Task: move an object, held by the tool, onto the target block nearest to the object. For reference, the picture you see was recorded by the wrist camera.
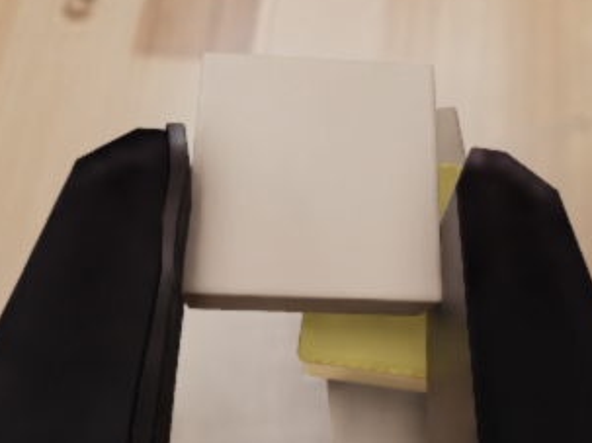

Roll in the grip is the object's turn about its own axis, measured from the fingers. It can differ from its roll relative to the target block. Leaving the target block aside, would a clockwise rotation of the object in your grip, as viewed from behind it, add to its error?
No
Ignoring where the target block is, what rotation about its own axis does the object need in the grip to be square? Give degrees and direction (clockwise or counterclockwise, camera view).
1.5° clockwise
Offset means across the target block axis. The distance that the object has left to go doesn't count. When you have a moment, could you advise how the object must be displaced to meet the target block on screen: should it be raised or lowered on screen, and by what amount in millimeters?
Lowered, 8 mm
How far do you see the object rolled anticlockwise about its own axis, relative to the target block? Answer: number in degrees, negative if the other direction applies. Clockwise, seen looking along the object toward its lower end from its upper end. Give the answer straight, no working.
6.4
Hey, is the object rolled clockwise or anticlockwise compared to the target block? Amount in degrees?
Anticlockwise, 6.4 deg
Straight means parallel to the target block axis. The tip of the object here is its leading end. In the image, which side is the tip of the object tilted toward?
Left
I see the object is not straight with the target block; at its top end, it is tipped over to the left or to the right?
It is tipped to the right.
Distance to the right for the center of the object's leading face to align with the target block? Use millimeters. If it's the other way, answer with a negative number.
15
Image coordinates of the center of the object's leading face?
[308, 197]
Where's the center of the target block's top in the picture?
[422, 262]
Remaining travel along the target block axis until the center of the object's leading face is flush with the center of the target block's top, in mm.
Hard to tell when looking along the axis: about 0 to 4 mm. A look from the side would settle it.
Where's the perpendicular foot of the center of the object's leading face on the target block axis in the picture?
[423, 259]
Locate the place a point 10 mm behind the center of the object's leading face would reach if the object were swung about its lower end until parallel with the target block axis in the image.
[305, 177]
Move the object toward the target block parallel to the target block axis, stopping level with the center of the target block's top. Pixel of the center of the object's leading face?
[308, 200]
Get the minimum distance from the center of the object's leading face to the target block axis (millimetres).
17 mm
